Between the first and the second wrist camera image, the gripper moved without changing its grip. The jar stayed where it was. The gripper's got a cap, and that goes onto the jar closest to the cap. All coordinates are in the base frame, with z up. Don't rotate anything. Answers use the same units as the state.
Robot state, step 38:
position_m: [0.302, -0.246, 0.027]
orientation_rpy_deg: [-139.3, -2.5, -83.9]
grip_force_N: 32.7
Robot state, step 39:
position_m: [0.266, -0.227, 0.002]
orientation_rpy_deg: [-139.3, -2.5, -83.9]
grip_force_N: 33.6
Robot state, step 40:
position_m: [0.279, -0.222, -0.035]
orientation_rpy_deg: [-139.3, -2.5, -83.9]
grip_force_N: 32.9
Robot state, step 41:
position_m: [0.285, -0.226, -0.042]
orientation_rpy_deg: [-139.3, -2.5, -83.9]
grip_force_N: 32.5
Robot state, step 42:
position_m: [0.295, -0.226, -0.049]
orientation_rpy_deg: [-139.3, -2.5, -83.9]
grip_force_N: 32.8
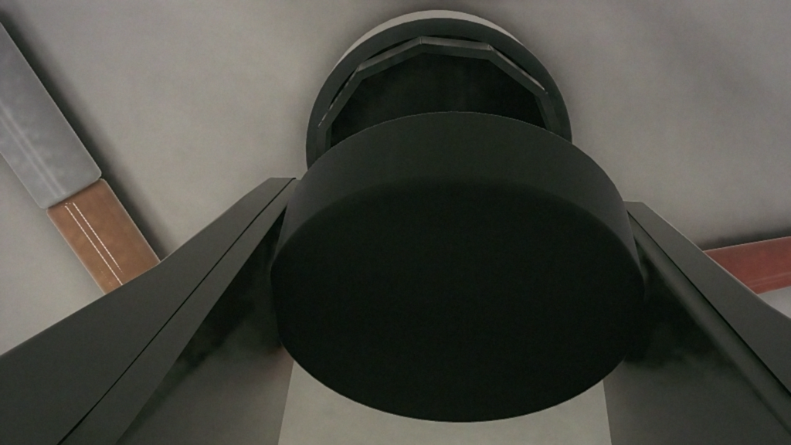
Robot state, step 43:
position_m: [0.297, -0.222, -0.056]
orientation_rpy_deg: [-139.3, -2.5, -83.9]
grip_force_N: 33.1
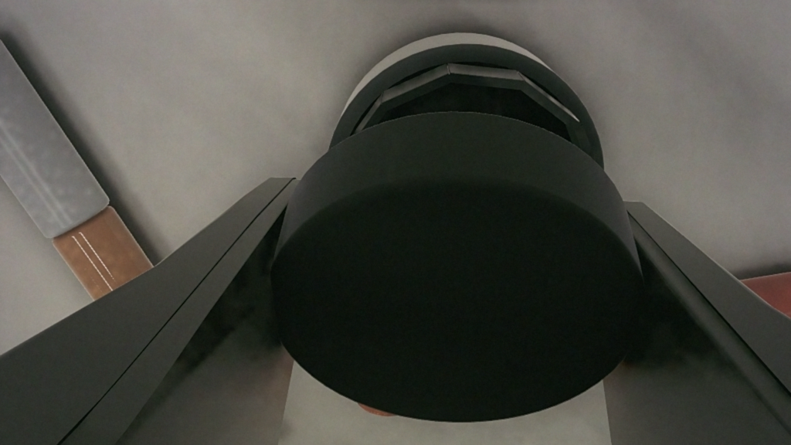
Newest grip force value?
33.1 N

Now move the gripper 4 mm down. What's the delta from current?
[0.000, 0.000, -0.004]

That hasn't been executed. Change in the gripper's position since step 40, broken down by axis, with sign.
[0.018, 0.000, -0.021]
